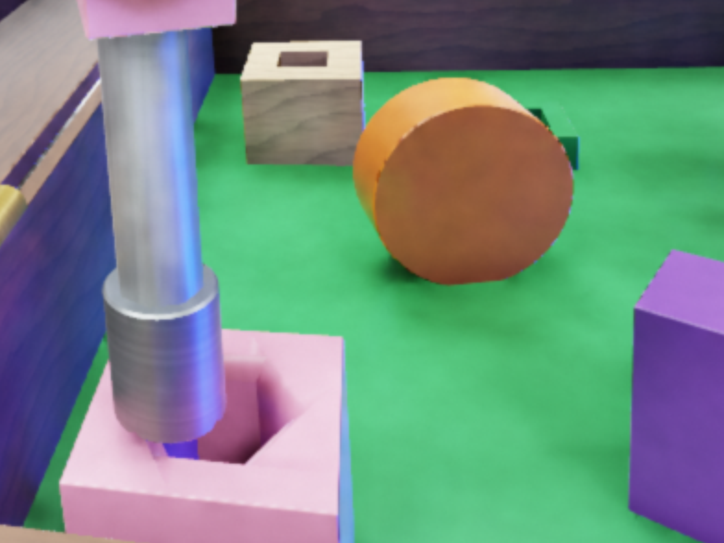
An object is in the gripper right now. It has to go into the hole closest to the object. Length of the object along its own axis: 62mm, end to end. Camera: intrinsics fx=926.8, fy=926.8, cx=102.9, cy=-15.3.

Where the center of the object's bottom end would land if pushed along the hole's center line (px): (171, 421)
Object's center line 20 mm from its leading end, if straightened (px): (150, 226)
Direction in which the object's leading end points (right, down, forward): [0.08, 0.97, 0.24]
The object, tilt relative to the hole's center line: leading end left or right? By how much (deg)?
1° left
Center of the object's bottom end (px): (169, 405)
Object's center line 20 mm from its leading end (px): (155, 227)
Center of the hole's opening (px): (213, 402)
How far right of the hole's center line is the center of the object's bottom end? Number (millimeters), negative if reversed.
-4.5
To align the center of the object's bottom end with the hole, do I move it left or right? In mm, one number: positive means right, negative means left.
4.5
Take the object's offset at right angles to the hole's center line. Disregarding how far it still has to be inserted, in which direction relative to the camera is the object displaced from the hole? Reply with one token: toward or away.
toward
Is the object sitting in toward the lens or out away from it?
in
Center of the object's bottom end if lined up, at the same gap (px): (212, 386)
